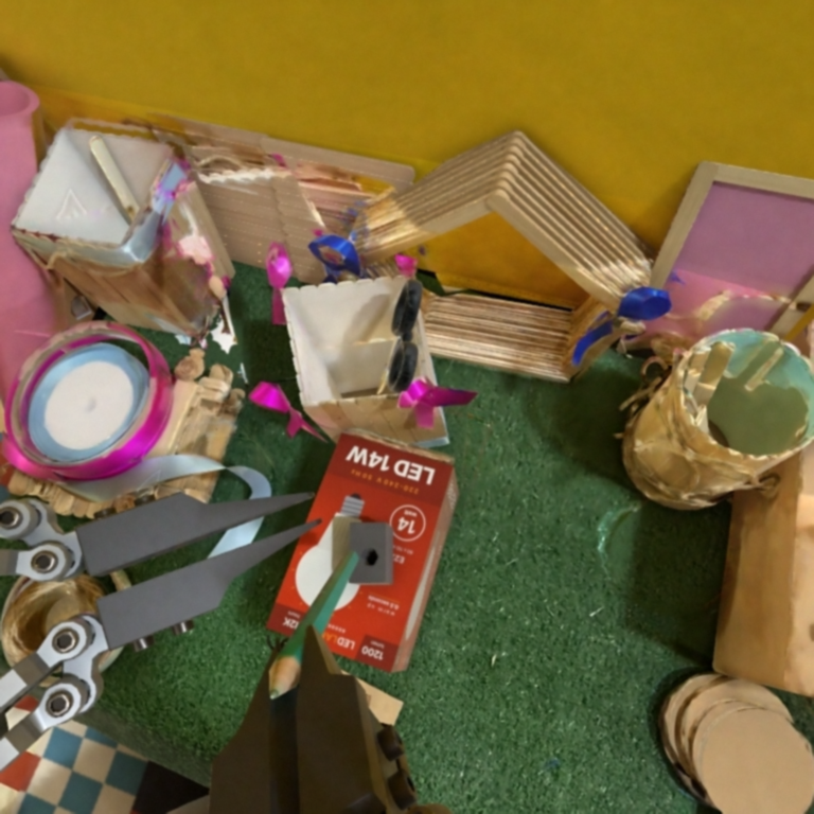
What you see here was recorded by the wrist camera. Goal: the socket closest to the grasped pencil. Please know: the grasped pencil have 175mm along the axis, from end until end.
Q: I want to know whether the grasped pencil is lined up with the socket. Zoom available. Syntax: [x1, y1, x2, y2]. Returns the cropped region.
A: [300, 500, 410, 610]
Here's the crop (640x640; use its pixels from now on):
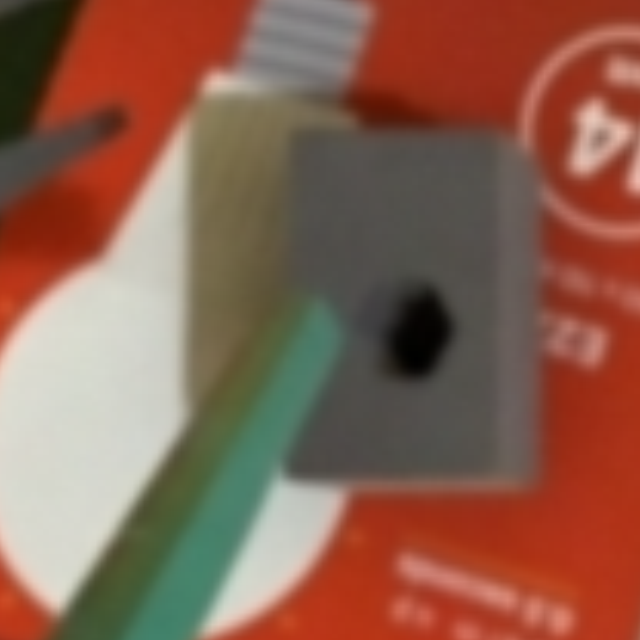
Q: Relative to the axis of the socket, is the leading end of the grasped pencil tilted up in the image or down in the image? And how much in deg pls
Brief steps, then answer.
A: Leading end at (296, 336)
50 mm back along its center line: (231, 450)
If it were straight, that would be at (142, 281)
The difference has a component of 167.6 px down in the image
At about 15.2 px/mm, that's 167.6 / 15.2 = 11.0 mm
Its back end leans asin(11.0 / 50) = 13° that way, so its leading end points up in the image
Answer: Up, 13°
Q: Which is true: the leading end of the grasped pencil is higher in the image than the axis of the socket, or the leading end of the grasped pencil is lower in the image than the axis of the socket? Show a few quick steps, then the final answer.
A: Leading end at (296, 336), socket at (402, 328)
Gap along the axis ≈ 31.8 mm
Pushed straight in, it lands at (370, 362)
Its miss has a component of 33.8 px down in the image
Scale that way ≈ 11.5 px/mm
Offset = 33.8 / 11.5 = 2.9 mm
Answer: Lower
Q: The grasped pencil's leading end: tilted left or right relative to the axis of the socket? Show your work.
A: Leading end at (296, 336)
50 mm back along its center line: (231, 450)
If it were straight, that would be at (142, 281)
The difference has a component of 89.3 px right
At about 14.45 px/mm, that's 89.3 / 14.45 = 6.2 mm
Its back end leans asin(6.2 / 50) = 7° that way, so its leading end points left
Answer: Left
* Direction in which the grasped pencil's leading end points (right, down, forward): [0.00, 0.09, 1.00]
